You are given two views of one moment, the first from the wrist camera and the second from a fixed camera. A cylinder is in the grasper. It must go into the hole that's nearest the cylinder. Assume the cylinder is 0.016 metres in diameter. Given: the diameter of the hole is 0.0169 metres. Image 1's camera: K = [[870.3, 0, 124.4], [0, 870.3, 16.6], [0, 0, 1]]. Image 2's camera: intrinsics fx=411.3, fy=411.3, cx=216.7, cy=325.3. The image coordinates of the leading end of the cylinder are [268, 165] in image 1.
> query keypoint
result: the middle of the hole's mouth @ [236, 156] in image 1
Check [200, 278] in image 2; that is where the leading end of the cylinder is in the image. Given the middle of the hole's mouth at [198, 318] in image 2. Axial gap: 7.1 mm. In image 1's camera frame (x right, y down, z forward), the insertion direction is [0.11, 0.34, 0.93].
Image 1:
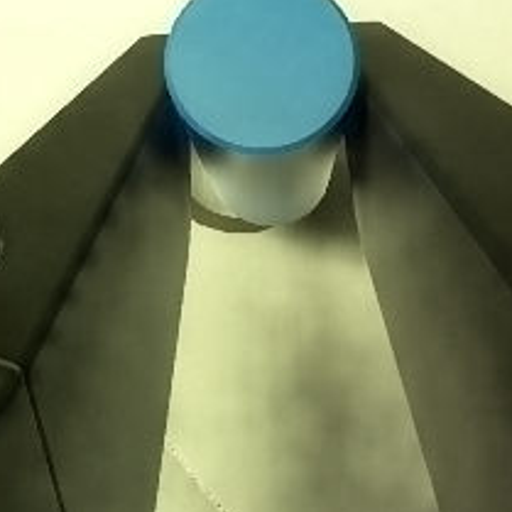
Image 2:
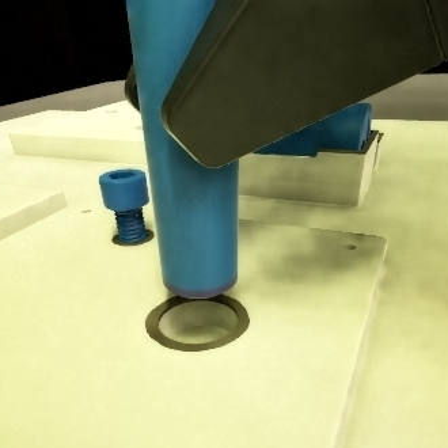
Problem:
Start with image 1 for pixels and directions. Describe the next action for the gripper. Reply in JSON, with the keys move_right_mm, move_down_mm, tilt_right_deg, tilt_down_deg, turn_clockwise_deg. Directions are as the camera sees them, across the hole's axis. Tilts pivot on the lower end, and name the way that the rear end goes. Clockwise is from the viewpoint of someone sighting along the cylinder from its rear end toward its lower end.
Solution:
{"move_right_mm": -4.1, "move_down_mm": -2.7, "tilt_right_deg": 3, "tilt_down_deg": 0, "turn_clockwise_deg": 0}
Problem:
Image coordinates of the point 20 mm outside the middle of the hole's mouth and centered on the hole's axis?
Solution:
[238, 125]
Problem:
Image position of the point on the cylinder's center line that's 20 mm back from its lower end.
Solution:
[266, 133]
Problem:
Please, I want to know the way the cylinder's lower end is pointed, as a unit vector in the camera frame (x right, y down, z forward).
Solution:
[0.17, 0.34, 0.93]
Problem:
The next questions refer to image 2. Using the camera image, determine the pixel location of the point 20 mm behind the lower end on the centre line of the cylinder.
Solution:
[194, 184]
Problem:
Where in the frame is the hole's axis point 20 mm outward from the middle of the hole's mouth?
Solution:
[190, 230]
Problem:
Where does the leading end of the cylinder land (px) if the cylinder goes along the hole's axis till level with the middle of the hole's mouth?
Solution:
[202, 306]
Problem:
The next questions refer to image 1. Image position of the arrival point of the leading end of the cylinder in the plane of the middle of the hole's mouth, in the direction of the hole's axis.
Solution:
[266, 174]
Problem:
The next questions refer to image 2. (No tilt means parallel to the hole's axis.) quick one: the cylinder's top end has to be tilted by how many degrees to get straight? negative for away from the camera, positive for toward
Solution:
-3°
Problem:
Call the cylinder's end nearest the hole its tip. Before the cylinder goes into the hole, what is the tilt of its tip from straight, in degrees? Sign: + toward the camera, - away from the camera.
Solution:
-3°
